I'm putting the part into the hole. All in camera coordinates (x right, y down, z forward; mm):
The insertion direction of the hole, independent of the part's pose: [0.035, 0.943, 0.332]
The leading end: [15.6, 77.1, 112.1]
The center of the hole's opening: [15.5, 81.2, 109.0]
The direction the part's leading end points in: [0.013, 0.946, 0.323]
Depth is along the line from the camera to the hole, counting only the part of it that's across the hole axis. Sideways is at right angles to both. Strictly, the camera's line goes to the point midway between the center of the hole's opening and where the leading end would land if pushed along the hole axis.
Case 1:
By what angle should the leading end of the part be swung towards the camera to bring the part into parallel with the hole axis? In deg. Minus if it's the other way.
-1
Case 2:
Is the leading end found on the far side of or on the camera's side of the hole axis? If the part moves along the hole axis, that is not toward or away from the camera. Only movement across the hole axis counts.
far side
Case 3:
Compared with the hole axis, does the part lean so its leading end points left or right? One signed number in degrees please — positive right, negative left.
-1
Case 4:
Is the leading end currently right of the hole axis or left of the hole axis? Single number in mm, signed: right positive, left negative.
-0.4
